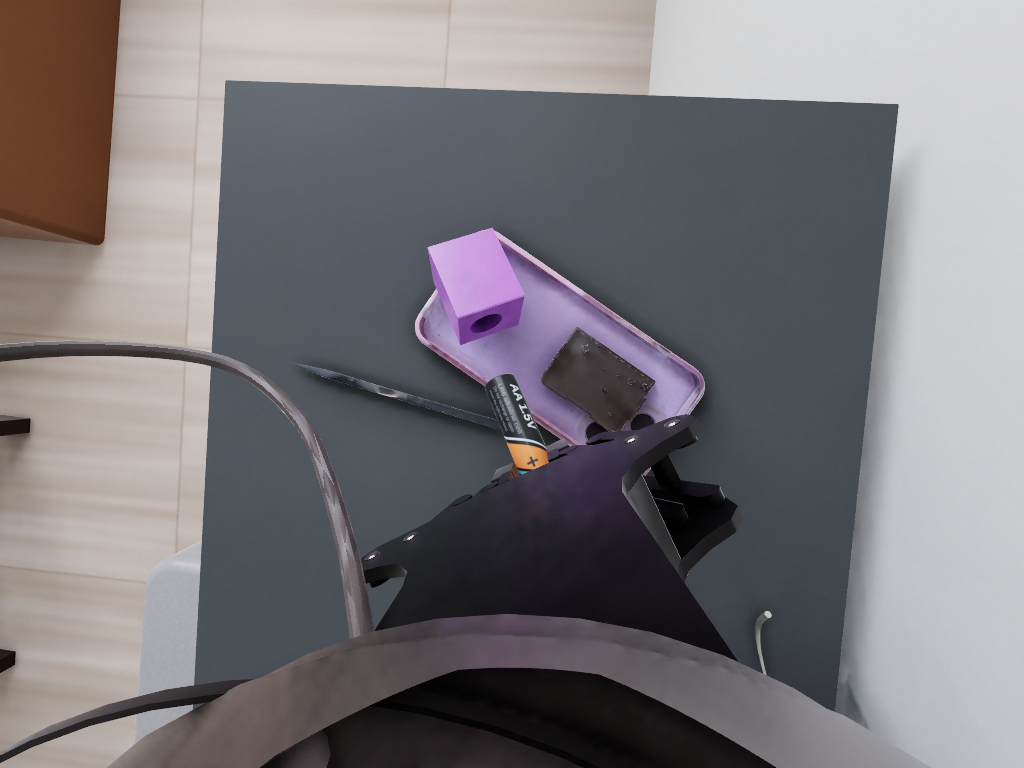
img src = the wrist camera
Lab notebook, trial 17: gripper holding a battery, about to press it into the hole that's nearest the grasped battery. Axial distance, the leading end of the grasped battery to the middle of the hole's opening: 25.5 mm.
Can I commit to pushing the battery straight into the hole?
No. Tilt the battery's tail end 10° away from the camera, pivoting on its leading end. Move the battery 5 mm right and 4 mm towards the camera. Then guide it straight in.

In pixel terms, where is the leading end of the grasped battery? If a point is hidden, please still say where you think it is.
(499, 381)

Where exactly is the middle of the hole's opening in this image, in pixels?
(486, 323)

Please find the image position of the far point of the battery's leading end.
(502, 388)

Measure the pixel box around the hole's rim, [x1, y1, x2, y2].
[470, 313, 502, 333]

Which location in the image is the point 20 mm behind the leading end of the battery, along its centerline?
(516, 422)

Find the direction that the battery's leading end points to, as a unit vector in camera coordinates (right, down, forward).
[-0.37, -0.83, 0.42]

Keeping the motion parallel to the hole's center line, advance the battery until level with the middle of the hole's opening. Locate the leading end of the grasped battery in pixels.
(477, 331)

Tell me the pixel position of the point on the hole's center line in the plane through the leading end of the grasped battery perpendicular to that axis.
(508, 374)
